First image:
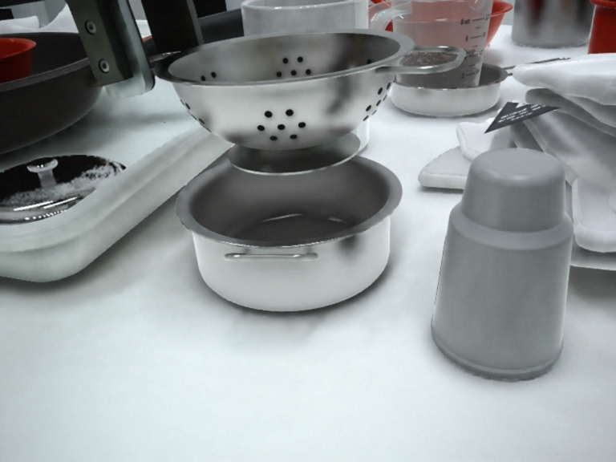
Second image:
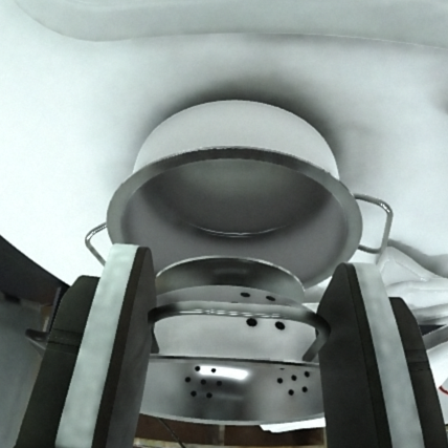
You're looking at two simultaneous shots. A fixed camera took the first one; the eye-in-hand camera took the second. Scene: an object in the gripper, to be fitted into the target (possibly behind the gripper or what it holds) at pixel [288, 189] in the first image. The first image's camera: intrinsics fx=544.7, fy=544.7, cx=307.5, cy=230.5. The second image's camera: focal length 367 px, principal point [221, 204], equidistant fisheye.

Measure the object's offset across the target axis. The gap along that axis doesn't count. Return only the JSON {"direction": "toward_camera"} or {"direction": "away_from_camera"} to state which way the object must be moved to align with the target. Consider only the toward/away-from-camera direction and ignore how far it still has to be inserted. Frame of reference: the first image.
{"direction": "away_from_camera"}
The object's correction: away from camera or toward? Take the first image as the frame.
Away from the camera.
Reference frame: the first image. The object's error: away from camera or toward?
Toward the camera.
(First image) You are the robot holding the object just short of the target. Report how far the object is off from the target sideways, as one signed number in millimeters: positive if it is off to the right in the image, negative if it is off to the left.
+3.8 mm
